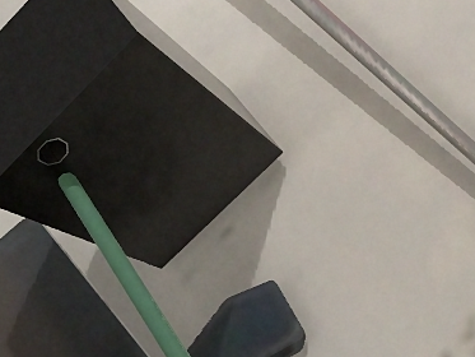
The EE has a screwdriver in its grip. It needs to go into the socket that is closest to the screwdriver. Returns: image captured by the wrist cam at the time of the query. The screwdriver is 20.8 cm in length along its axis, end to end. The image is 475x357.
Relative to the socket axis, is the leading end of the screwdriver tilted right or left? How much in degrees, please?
Right, 1 degree
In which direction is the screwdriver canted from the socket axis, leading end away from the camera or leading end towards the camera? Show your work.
Leading end at (67, 179)
50 mm back along its center line: (146, 306)
If it were straight, that would be at (162, 321)
The difference has a component of 18.0 px towards the camera
At about 1.96 px/mm, that's 18.0 / 1.96 = 9.2 mm
Its tail end leans asin(9.2 / 50) = 11° that way, so its leading end points away from the camera
Final answer: Away
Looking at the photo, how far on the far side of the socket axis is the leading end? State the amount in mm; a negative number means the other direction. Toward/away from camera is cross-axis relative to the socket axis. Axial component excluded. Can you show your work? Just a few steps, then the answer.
Leading end at (67, 179), socket at (53, 151)
Gap along the axis ≈ 2.1 mm
Pushed straight in, it lands at (63, 174)
Its miss has a component of 24.6 px away from the camera
Scale that way ≈ 2.52 px/mm
Offset = 24.6 / 2.52 = 9.8 mm
Final answer: 9.8
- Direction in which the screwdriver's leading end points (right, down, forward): [-0.52, -0.64, 0.57]
